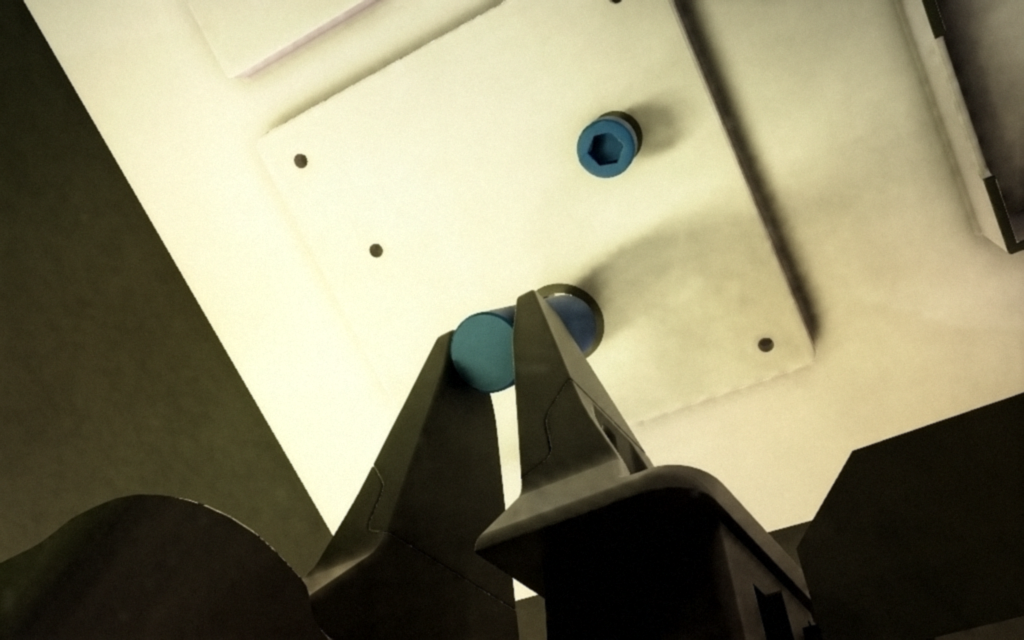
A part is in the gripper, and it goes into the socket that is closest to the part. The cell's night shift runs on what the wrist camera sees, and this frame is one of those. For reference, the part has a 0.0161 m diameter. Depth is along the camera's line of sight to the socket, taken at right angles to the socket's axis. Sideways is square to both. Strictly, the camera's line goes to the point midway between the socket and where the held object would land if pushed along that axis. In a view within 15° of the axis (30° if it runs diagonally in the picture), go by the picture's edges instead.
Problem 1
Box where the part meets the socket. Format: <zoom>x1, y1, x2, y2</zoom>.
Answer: <zoom>430, 230, 740, 540</zoom>
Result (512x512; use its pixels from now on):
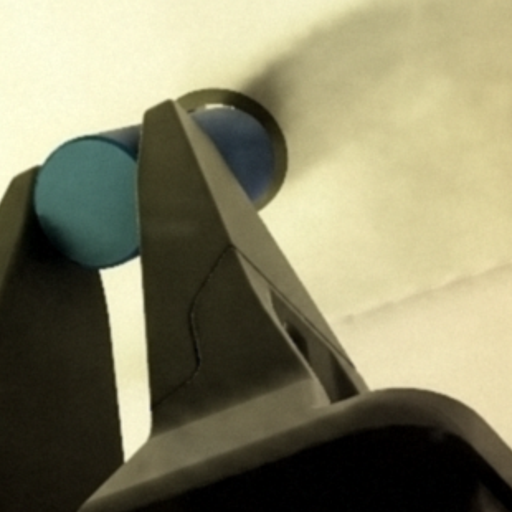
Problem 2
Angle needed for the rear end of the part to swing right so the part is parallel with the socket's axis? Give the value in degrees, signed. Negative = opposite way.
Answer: 14
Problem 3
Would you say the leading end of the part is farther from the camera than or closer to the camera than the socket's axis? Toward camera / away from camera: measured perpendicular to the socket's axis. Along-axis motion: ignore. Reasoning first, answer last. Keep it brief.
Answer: Leading end at (224, 159), socket at (217, 156)
Gap along the axis ≈ 6.2 mm
Pushed straight in, it lands at (231, 146)
Its miss has a component of 15.0 px closer to the camera
Scale that way ≈ 5.94 px/mm
Offset = 15.0 / 5.94 = 2.5 mm
Final answer: closer
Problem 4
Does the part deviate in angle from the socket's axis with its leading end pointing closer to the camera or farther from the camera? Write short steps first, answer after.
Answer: Leading end at (224, 159)
30 mm back along its center line: (152, 183)
If it were straight, that would be at (189, 234)
The difference has a component of 26.0 px closer to the camera
At about 6.9 px/mm, that's 26.0 / 6.9 = 3.8 mm
Its rear end leans asin(3.8 / 30) = 7° that way, so its leading end points farther from the camera
Final answer: farther
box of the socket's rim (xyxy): [163, 104, 271, 206]
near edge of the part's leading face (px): (249, 113)
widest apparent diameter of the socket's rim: 109 px
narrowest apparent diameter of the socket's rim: 101 px
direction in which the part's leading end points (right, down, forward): [0.38, -0.10, 0.92]
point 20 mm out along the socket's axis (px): (194, 202)
